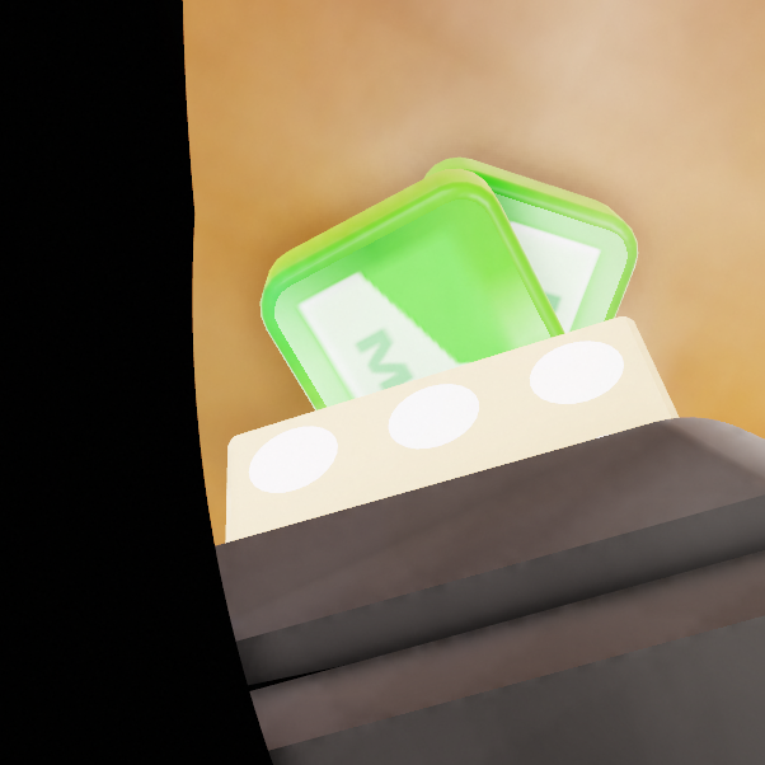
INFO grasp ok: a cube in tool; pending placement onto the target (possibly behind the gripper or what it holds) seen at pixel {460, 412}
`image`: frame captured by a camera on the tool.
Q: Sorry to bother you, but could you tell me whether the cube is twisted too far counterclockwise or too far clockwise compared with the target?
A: Clockwise
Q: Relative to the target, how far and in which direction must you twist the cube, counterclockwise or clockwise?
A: Twist it 10° counterclockwise.
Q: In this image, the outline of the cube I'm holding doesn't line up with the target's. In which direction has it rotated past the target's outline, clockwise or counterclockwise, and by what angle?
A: Clockwise, 10°.
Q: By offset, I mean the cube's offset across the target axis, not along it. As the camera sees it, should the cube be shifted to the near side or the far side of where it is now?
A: the far side
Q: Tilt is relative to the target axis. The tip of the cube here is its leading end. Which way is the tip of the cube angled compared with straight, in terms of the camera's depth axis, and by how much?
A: Toward the camera, 18°
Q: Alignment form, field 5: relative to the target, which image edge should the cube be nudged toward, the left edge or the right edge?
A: Right edge
